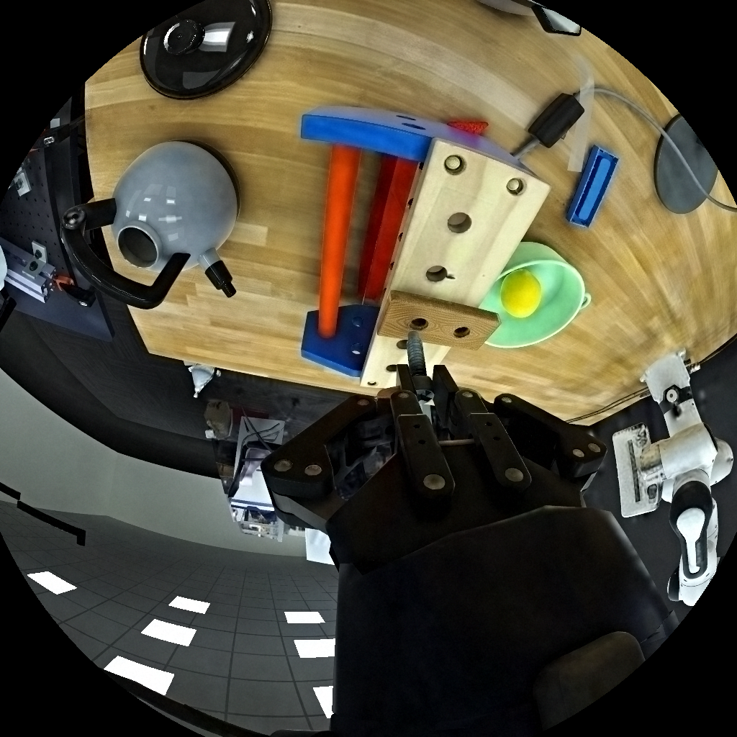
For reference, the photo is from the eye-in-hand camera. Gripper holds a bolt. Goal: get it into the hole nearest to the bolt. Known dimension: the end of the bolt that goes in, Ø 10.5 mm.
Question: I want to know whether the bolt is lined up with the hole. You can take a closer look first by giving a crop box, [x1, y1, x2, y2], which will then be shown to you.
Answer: [370, 300, 470, 400]
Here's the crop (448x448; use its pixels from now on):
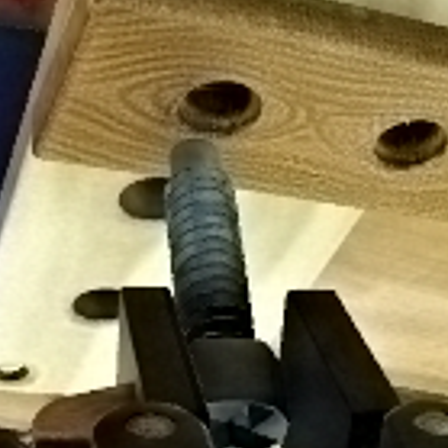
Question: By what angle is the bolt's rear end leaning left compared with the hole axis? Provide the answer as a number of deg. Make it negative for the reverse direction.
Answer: -1
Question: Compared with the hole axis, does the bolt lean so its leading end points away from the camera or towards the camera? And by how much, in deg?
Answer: 6° away
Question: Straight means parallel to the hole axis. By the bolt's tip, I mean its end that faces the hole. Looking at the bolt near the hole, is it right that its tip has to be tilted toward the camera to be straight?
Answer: Yes
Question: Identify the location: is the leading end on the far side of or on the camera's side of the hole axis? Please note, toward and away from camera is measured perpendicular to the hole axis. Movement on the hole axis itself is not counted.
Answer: far side
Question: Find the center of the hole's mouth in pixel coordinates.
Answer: (219, 110)
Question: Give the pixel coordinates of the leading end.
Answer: (194, 154)
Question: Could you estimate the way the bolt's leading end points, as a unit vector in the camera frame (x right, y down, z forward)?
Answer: [0.01, -0.80, 0.60]
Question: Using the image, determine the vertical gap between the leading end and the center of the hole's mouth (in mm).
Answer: 6.9
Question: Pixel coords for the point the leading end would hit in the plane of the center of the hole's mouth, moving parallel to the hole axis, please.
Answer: (190, 121)
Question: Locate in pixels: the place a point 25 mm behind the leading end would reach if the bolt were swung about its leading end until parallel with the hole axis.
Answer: (208, 287)
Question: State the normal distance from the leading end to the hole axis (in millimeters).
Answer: 5.4
